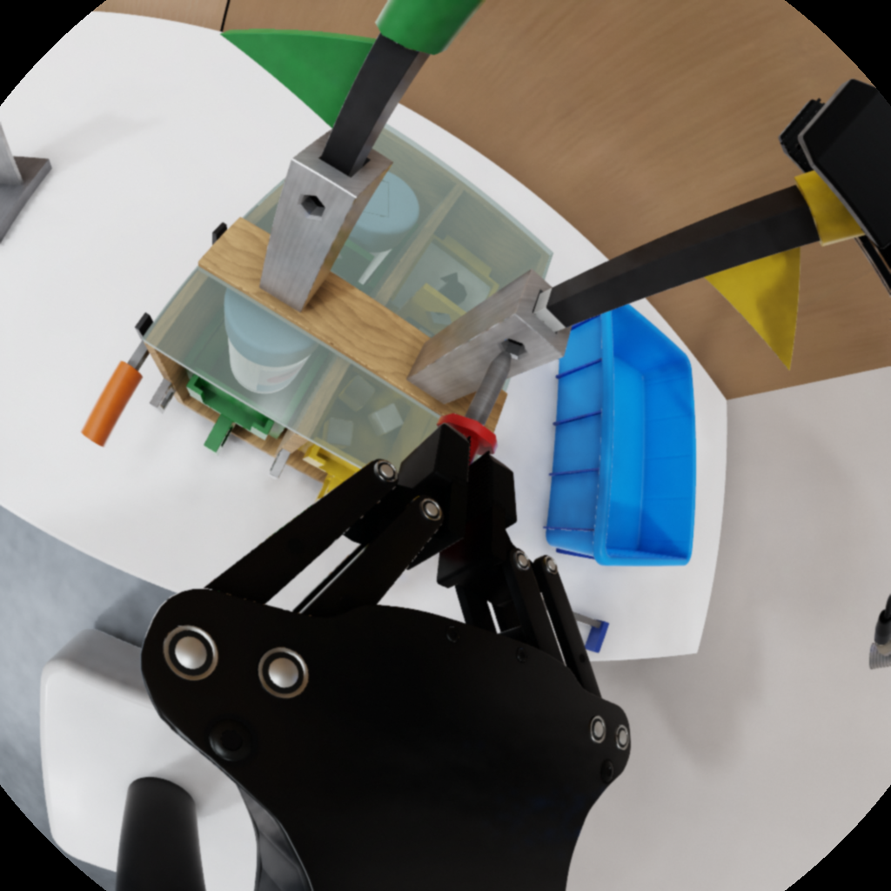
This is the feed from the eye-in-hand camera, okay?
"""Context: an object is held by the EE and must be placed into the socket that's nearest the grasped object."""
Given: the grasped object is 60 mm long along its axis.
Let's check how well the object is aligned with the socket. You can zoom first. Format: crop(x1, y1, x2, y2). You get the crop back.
crop(460, 290, 600, 430)
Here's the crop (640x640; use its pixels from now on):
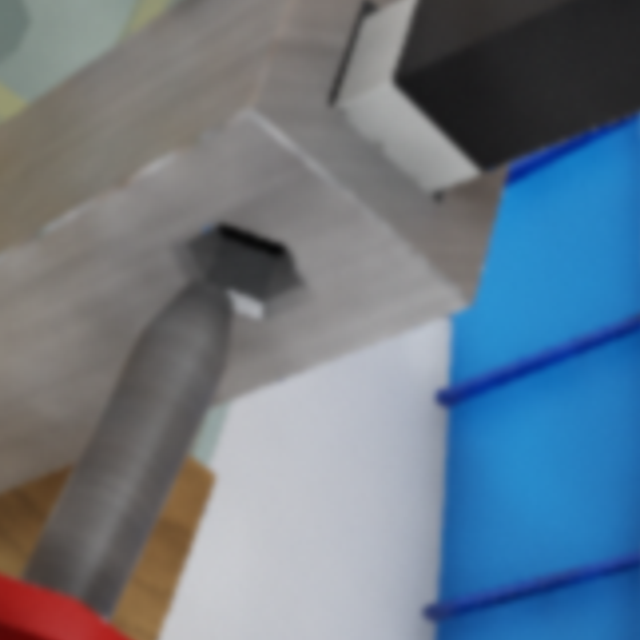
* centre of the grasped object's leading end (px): (211, 293)
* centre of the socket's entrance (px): (241, 271)
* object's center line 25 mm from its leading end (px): (57, 614)
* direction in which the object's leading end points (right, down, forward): [0.43, -0.85, 0.30]
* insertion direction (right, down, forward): [0.36, -0.87, 0.33]
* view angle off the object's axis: 57°
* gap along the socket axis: 1.9 mm
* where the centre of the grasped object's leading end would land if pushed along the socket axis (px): (219, 271)
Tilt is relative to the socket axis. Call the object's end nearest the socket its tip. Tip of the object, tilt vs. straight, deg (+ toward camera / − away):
2°
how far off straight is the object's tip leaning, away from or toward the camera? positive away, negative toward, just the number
-2°
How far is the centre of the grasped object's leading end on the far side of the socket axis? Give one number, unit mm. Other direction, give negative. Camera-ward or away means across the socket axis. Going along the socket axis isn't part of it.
0.9
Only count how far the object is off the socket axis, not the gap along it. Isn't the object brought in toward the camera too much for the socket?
No
